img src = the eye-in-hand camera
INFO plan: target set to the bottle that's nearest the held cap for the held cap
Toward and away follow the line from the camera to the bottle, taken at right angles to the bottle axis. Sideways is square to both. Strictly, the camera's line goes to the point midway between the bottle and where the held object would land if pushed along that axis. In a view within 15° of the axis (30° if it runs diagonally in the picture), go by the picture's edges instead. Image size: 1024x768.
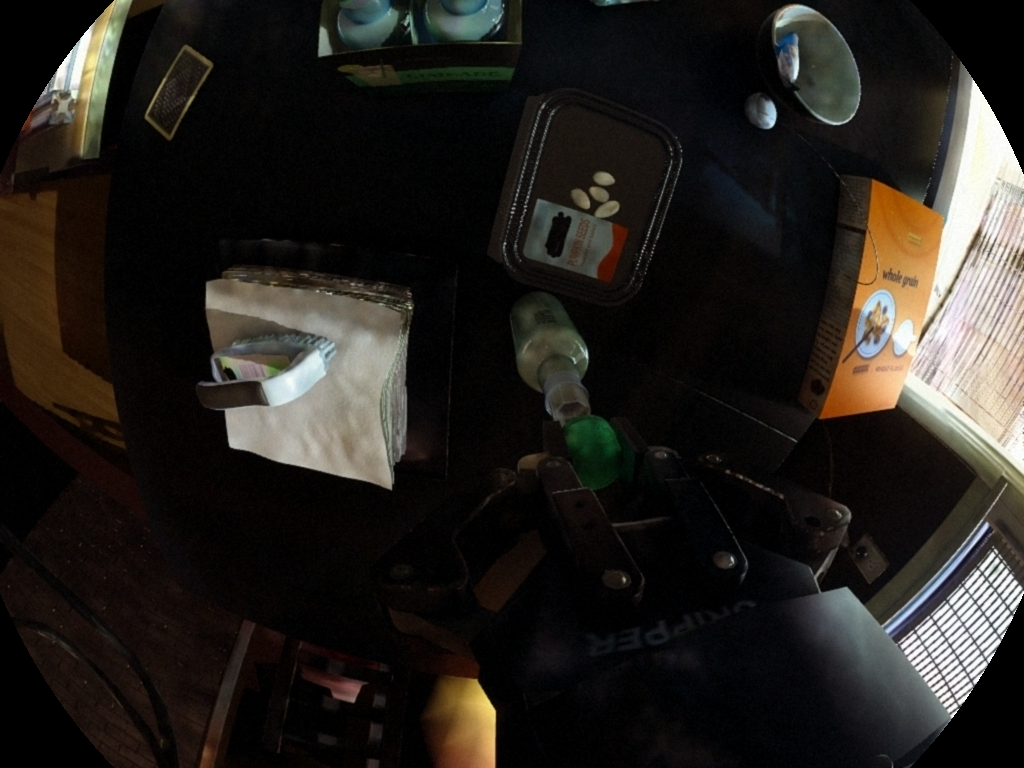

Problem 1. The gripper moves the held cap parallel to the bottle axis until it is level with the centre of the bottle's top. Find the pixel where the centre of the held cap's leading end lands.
[573, 406]

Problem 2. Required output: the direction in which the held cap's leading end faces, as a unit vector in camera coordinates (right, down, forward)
[-0.02, -0.44, 0.90]

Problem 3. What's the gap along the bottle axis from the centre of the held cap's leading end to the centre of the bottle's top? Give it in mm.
27 mm

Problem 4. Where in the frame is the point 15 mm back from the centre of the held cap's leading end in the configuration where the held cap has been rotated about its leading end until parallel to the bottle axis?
[592, 460]

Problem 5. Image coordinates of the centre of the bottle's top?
[572, 416]

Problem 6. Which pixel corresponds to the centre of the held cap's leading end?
[585, 438]

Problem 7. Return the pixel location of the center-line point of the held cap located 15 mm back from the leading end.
[591, 459]

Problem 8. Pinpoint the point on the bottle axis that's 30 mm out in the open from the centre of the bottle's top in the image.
[584, 453]

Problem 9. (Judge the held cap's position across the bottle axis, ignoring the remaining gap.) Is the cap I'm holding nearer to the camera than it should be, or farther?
It's nearer than it should be.

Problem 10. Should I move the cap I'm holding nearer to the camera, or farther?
I should move it farther.
